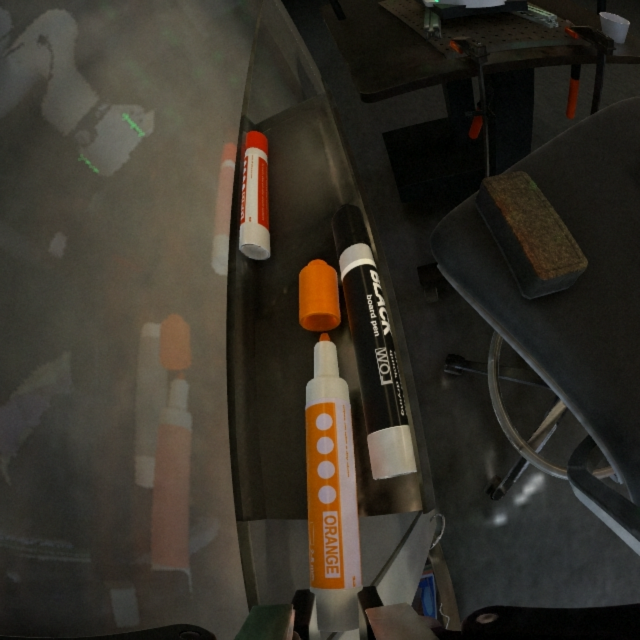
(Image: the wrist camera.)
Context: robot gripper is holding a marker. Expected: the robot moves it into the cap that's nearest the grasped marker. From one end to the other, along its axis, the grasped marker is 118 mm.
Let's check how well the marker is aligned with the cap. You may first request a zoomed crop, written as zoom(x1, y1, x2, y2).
zoom(290, 310, 400, 420)
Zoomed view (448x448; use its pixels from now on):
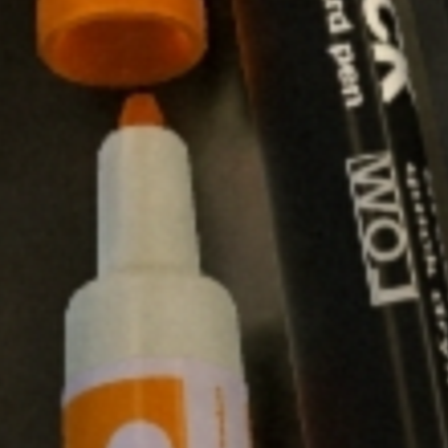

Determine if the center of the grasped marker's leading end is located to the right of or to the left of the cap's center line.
right

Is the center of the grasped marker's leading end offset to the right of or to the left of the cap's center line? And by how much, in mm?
right, 1.8 mm

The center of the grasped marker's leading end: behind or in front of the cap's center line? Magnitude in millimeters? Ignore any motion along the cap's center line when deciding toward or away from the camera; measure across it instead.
behind, 4.9 mm

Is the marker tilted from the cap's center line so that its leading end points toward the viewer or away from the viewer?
away
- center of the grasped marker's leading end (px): [140, 98]
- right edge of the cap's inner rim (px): [188, 48]
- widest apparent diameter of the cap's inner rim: 131 px
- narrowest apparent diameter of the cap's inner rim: 61 px
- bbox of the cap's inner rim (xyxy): [57, 18, 187, 80]
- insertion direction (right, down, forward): [-0.02, -0.88, 0.47]
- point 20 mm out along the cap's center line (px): [126, 228]
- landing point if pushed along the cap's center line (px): [139, 71]
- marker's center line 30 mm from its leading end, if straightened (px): [148, 369]
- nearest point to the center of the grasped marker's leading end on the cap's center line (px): [122, 78]
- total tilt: 10.3°
